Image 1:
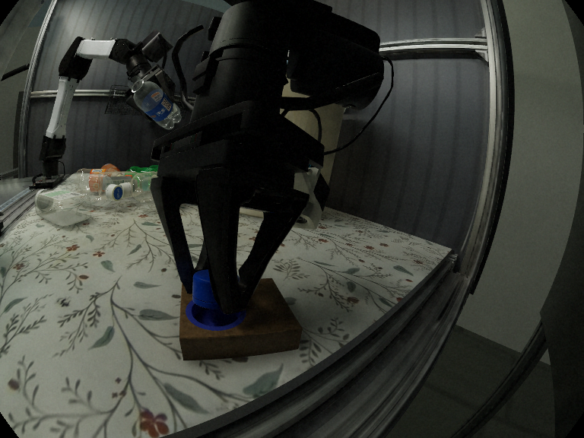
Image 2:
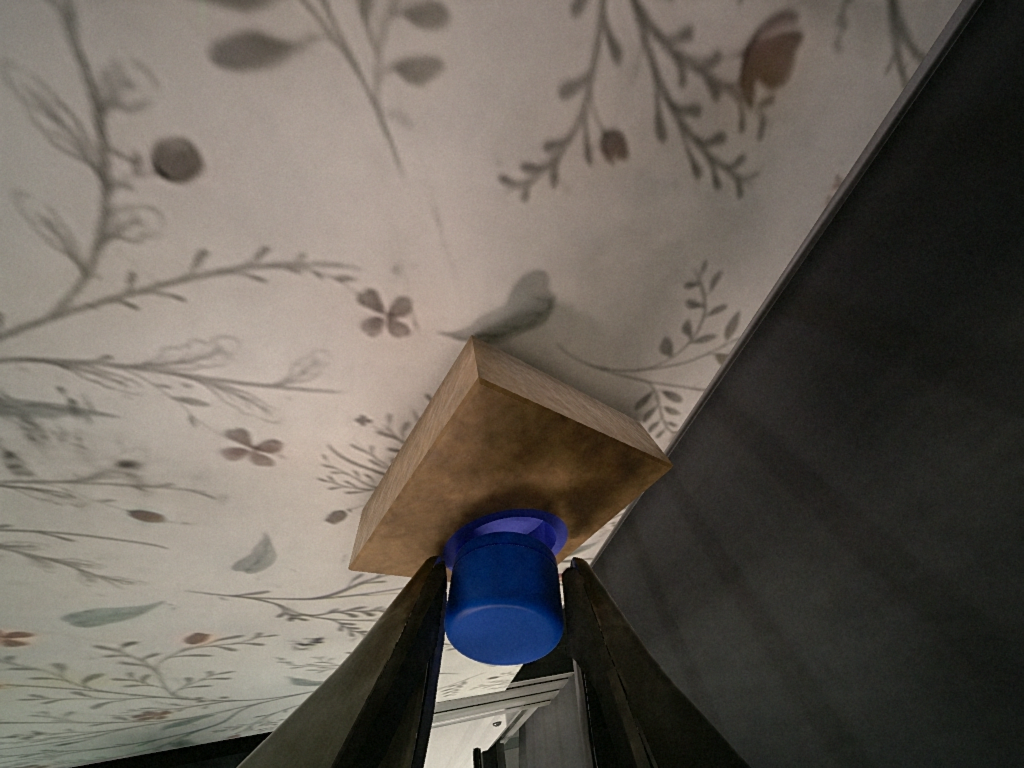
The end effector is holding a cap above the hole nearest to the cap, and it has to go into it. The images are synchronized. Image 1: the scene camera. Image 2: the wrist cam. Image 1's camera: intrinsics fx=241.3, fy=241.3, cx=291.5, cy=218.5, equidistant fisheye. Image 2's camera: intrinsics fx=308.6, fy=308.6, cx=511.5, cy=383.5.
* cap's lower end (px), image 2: (505, 567)
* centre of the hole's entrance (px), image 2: (507, 547)
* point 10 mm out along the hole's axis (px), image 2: (512, 582)
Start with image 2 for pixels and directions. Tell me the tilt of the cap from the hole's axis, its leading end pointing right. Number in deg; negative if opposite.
10
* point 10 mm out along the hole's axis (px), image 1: (215, 297)
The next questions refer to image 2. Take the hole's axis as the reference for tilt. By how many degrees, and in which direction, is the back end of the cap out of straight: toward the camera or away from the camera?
11°, toward the camera
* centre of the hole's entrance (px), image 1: (215, 310)
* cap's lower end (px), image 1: (216, 300)
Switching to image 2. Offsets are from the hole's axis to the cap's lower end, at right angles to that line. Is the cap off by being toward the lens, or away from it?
Toward the lens, 2 mm.
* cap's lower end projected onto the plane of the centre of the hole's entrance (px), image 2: (502, 546)
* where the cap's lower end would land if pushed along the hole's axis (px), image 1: (216, 308)
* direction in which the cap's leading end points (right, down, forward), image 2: [0.00, -0.41, 0.91]
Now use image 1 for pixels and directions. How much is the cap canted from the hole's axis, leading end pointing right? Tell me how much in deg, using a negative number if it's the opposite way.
-1
